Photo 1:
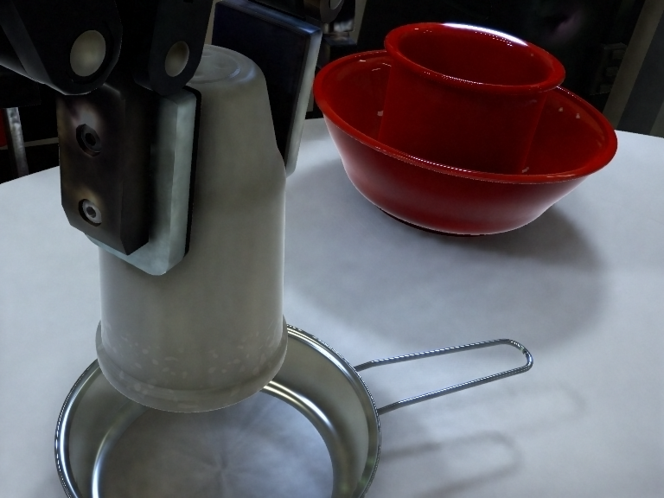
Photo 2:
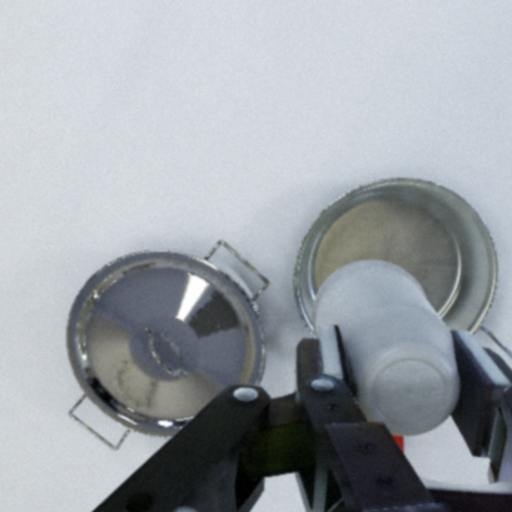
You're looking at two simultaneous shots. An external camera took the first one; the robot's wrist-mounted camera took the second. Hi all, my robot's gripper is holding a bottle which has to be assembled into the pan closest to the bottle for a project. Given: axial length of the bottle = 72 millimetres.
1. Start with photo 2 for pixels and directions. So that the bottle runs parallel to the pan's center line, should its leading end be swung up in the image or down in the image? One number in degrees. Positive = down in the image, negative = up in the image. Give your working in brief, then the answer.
Leading end at (368, 315)
50 mm back along its center line: (393, 362)
If it were straight, that would be at (393, 365)
The difference has a component of 2.4 px up in the image
At about 3.04 px/mm, that's 2.4 / 3.04 = 0.8 mm
Its rear end leans asin(0.8 / 50) = 1° that way, so its leading end points down in the image
Answer: -1

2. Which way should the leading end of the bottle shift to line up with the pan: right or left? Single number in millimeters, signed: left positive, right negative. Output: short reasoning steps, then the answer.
Leading end at (368, 315), pan at (394, 280)
Gap along the axis ≈ 49.0 mm
Pushed straight in, it lands at (353, 285)
Its miss has a component of 40.9 px left
Scale that way ≈ 2.05 px/mm
Offset = 40.9 / 2.05 = 20.0 mm
Answer: -20.0

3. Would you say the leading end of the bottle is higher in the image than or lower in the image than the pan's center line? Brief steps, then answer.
Leading end at (368, 315), pan at (394, 280)
Gap along the axis ≈ 49.0 mm
Pushed straight in, it lands at (353, 285)
Its miss has a component of 4.7 px down in the image
Scale that way ≈ 1.97 px/mm
Offset = 4.7 / 1.97 = 2.4 mm
Answer: lower
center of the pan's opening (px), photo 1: (224, 418)
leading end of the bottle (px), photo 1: (194, 343)
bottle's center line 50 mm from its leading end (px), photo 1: (192, 165)
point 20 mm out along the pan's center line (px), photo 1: (226, 373)
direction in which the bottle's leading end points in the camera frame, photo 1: [-0.11, 0.81, 0.57]
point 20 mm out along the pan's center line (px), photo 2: (403, 291)
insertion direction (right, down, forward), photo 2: [0.05, -0.26, 0.97]
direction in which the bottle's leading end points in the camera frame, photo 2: [0.06, -0.24, 0.97]
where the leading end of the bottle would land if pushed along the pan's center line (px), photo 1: (192, 467)
